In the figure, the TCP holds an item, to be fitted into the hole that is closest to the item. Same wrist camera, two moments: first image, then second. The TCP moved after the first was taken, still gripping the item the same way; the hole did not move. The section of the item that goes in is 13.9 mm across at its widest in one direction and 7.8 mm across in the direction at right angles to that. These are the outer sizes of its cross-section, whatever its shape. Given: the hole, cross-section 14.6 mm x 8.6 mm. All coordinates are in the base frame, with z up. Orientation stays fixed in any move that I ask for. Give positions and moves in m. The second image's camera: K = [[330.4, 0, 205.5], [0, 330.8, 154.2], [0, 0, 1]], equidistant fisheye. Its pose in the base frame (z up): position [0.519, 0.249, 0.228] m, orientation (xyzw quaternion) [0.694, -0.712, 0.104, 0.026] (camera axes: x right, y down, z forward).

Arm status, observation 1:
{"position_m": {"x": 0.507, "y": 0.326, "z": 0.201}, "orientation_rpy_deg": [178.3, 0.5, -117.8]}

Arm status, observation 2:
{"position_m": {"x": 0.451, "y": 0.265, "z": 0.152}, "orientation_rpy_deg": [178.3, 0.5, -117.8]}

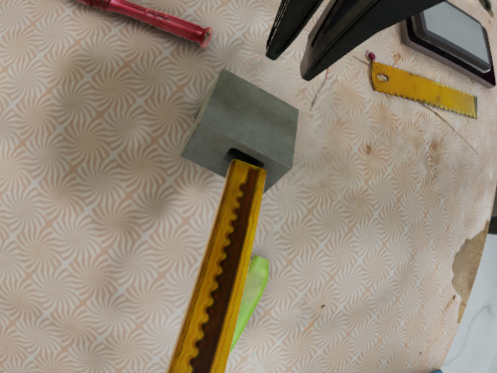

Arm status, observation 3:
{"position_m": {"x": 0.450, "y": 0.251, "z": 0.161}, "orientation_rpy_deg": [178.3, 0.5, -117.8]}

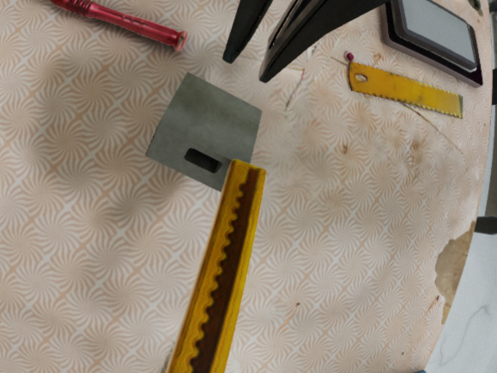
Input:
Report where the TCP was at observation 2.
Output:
{"x": 0.451, "y": 0.265, "z": 0.152}
